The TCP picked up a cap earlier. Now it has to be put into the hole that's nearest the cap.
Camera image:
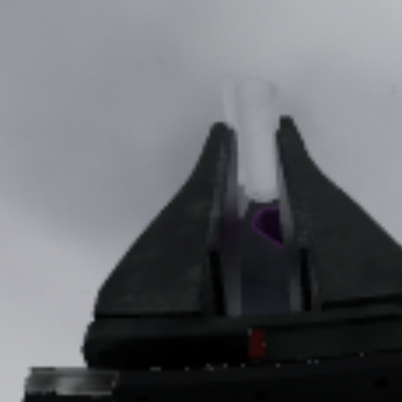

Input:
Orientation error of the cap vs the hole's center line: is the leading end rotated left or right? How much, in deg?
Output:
0°
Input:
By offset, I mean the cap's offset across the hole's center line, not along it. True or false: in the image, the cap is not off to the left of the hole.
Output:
False
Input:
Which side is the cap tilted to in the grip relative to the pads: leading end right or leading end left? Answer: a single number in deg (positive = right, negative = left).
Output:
0
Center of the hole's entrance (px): [285, 225]
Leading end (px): [258, 186]
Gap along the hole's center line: 19 mm
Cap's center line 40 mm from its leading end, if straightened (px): [250, 89]
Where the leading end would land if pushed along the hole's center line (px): [261, 221]
